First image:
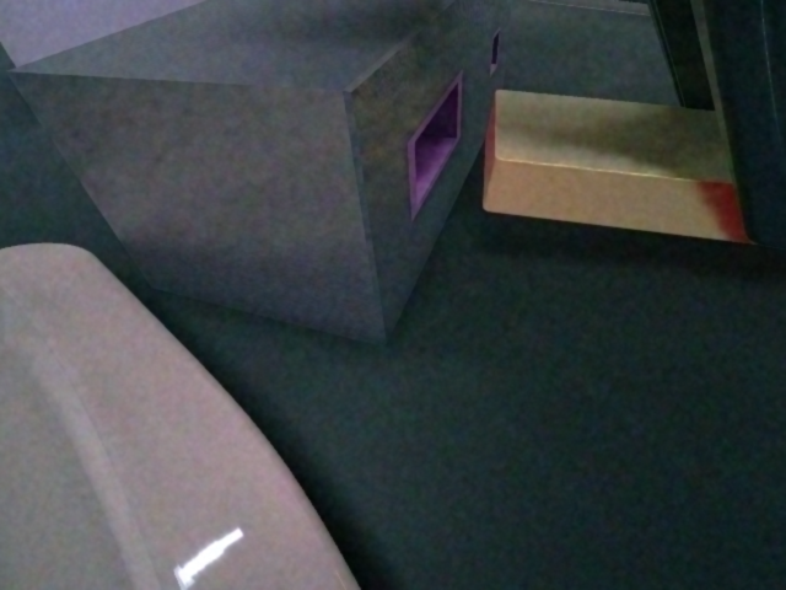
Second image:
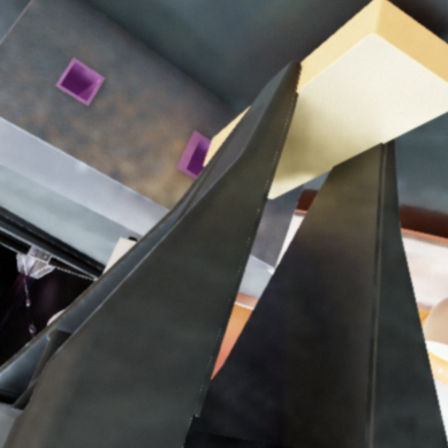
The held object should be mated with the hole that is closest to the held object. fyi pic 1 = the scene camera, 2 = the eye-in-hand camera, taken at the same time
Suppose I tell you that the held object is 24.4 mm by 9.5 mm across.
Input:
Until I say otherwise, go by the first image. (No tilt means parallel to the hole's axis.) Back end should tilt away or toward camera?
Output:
toward
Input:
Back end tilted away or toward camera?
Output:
away
